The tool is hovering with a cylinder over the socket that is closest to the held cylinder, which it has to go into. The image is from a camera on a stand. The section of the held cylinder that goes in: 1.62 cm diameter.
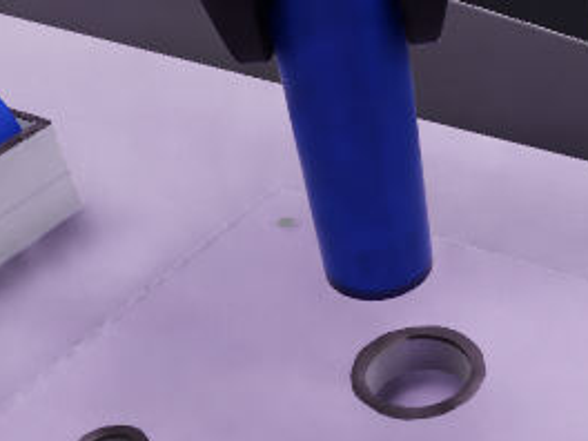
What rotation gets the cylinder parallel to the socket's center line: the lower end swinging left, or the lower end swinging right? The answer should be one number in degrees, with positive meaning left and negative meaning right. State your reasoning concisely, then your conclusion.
Lower end at [379, 266]
30 mm back along its center line: [348, 82]
If it were straight, that would be at [351, 74]
The difference has a component of 3.4 px left
At about 7.97 px/mm, that's 3.4 / 7.97 = 0.4 mm
Its top leans asin(0.4 / 30) = 1° that way, so its lower end points right
Final answer: 1
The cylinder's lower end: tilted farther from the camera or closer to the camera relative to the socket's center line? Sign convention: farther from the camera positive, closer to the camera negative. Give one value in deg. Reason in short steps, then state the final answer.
Lower end at [379, 266]
30 mm back along its center line: [348, 82]
If it were straight, that would be at [351, 74]
The difference has a component of 7.6 px closer to the camera
At about 3.71 px/mm, that's 7.6 / 3.71 = 2.0 mm
Its top leans asin(2.0 / 30) = 4° that way, so its lower end points farther from the camera
Final answer: 4
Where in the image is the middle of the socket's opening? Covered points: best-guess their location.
[417, 369]
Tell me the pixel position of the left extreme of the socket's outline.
[364, 376]
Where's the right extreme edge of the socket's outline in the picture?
[471, 362]
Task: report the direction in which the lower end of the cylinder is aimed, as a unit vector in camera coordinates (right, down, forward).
[0.07, 0.64, 0.76]
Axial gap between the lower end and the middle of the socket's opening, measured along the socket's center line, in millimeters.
19.7 mm
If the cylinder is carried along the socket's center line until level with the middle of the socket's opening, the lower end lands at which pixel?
[393, 364]
